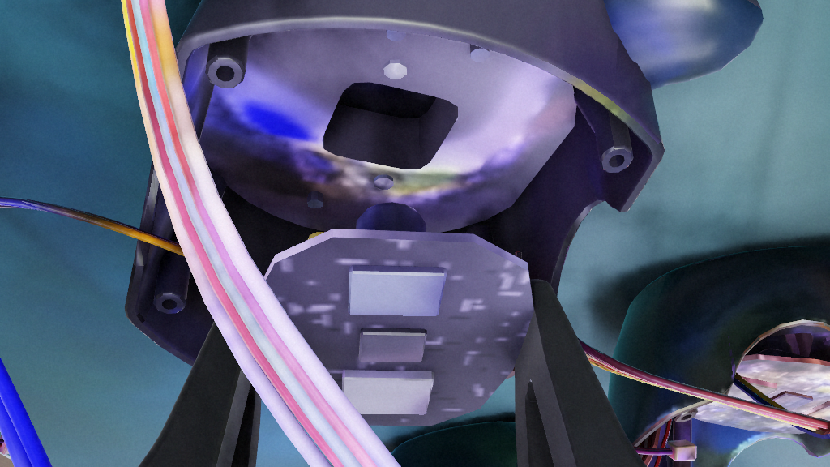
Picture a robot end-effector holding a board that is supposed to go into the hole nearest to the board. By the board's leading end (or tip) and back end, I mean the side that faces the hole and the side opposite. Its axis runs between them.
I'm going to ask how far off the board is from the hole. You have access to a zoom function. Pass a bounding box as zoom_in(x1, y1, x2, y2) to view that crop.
zoom_in(250, 0, 670, 420)
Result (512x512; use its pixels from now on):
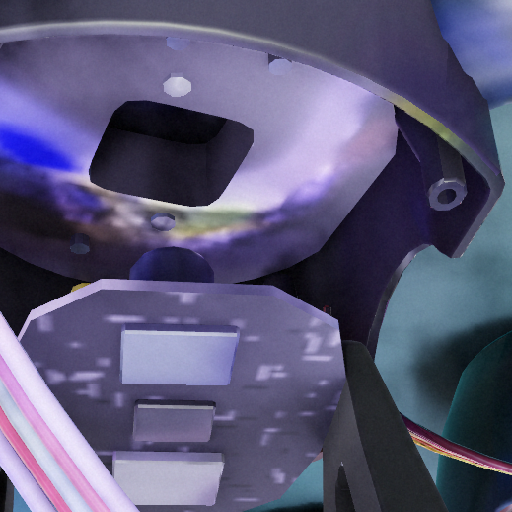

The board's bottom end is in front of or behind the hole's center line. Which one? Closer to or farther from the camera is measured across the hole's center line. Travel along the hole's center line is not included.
behind

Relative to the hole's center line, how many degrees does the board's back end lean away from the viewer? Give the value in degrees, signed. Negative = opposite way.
-0.2

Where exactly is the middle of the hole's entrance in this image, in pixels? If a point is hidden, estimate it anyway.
(169, 156)

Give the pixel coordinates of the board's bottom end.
(171, 266)

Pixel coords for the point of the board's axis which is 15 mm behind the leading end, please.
(171, 359)

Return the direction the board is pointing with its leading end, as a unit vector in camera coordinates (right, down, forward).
[-0.02, -0.84, 0.55]

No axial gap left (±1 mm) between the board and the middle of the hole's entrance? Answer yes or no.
no

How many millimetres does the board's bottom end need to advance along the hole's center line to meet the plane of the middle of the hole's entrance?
16.0 mm

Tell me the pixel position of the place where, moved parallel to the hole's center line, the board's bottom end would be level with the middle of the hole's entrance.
(170, 177)
